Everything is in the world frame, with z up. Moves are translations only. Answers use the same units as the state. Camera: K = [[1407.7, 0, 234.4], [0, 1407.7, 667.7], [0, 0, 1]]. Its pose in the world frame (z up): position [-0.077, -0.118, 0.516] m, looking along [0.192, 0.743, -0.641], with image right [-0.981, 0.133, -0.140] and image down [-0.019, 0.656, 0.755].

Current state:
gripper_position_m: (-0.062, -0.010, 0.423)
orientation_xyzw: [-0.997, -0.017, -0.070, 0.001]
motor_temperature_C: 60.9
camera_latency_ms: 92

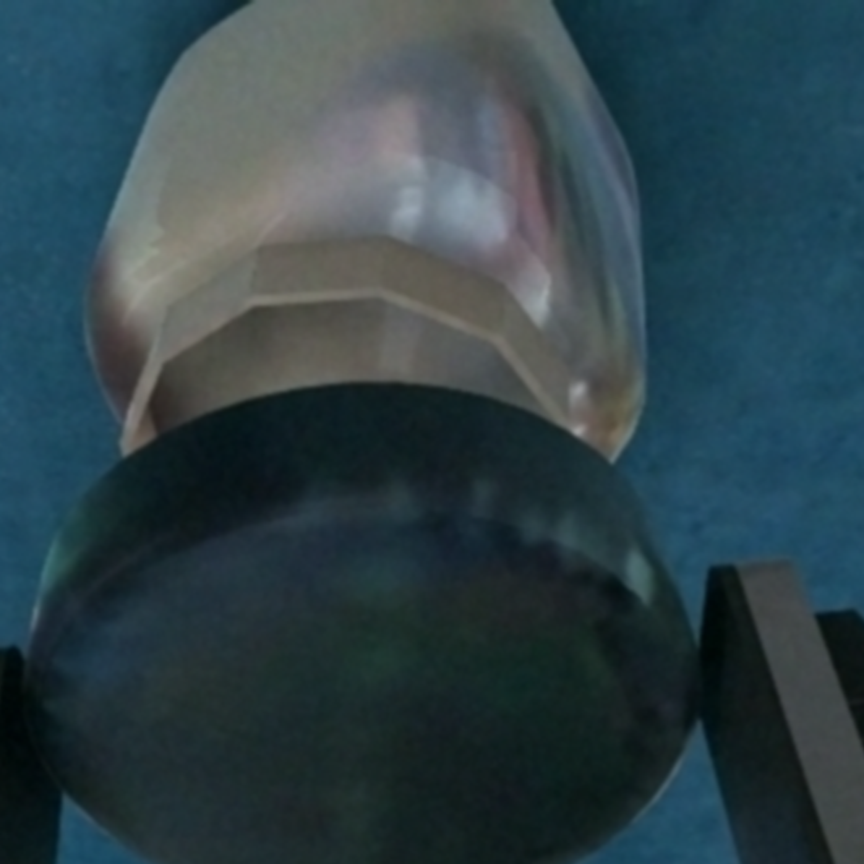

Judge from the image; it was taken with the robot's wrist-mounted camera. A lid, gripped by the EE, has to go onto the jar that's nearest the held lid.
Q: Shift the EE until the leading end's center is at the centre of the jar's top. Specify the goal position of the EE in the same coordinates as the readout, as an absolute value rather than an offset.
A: (-0.055, 0.007, 0.378)
